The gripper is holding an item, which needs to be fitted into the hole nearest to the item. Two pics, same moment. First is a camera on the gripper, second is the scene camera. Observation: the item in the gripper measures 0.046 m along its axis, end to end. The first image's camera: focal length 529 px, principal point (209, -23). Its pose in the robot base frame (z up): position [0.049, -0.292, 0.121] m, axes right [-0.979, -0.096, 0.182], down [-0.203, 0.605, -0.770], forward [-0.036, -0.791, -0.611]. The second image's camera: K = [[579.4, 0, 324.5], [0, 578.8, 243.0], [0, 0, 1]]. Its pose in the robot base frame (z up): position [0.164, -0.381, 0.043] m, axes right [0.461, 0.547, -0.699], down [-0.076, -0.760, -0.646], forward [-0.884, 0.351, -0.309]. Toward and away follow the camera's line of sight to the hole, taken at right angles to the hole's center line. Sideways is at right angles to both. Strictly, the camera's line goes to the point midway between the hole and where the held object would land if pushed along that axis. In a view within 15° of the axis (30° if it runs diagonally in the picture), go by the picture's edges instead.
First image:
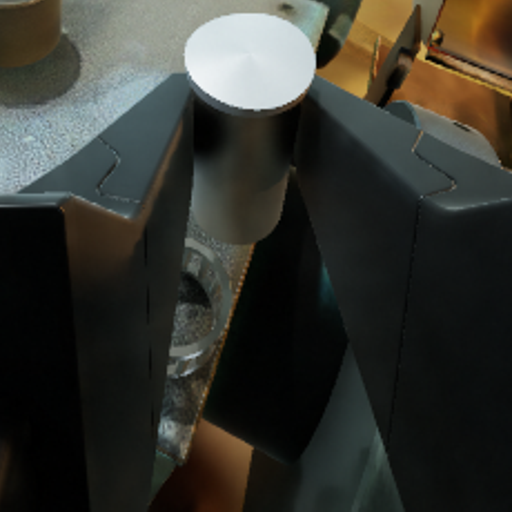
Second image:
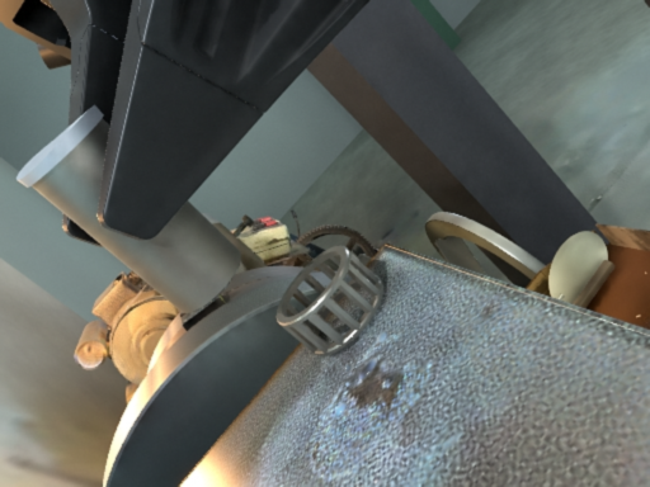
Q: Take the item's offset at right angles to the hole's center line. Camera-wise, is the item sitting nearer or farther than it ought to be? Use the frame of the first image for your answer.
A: farther

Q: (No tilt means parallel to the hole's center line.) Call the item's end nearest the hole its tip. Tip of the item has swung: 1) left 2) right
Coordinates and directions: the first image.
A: 2

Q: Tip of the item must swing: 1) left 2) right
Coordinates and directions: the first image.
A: 1
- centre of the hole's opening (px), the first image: (177, 292)
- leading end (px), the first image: (236, 200)
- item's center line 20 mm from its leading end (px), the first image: (241, 146)
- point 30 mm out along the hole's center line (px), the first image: (201, 225)
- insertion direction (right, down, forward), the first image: [-0.18, 0.77, 0.61]
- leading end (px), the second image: (211, 281)
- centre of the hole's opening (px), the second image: (310, 283)
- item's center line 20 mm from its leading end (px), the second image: (149, 225)
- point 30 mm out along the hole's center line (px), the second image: (217, 201)
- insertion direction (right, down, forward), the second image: [0.70, 0.65, 0.31]
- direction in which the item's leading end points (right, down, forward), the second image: [0.61, 0.66, 0.45]
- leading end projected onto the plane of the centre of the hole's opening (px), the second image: (265, 326)
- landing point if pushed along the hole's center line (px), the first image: (220, 238)
